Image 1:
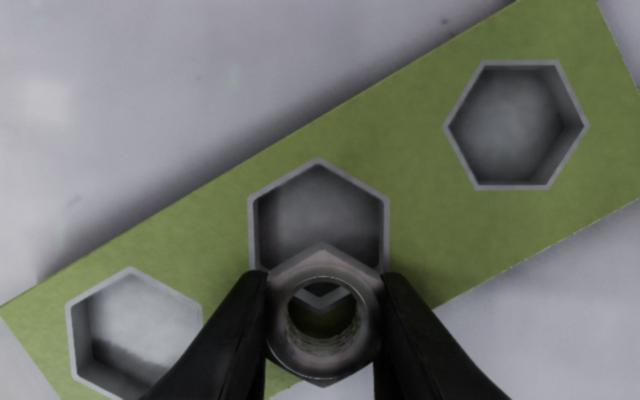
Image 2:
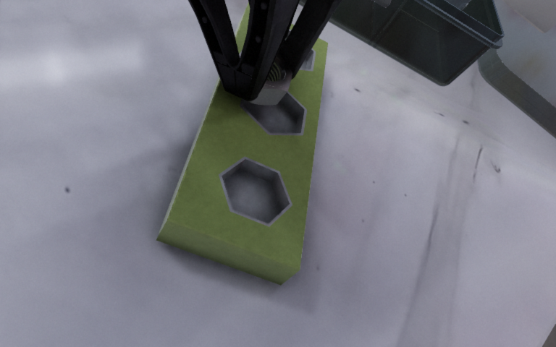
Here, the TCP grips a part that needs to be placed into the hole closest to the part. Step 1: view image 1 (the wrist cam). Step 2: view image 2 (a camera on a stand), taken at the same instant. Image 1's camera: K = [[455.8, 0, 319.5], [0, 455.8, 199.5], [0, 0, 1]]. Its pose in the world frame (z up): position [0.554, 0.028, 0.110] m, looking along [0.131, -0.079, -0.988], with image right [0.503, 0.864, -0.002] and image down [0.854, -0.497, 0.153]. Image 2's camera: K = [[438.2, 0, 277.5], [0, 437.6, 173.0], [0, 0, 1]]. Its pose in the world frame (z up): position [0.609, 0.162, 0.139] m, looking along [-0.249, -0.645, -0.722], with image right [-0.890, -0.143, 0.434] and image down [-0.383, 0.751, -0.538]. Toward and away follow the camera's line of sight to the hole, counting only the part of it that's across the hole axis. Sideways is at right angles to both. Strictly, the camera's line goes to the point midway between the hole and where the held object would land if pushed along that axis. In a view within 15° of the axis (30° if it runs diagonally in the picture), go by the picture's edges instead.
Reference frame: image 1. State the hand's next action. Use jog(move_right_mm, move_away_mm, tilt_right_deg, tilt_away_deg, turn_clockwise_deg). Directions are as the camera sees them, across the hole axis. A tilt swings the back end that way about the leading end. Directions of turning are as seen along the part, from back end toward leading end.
jog(-0.7, -13.4, -1, 5, 0)
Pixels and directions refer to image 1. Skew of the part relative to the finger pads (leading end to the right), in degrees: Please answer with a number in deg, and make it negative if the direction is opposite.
0
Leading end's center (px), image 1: (321, 302)
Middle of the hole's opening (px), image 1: (318, 238)
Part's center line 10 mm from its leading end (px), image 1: (322, 318)
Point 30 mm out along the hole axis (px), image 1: (317, 286)
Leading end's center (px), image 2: (255, 83)
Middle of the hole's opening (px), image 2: (274, 107)
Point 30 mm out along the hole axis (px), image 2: (307, 58)
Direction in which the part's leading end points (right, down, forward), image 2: [-0.48, 0.47, 0.74]
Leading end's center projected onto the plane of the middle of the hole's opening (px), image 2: (253, 87)
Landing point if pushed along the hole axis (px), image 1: (321, 298)
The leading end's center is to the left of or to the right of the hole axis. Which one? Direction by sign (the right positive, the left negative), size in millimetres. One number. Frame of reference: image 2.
-12.9
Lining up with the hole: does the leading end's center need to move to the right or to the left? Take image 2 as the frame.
Right
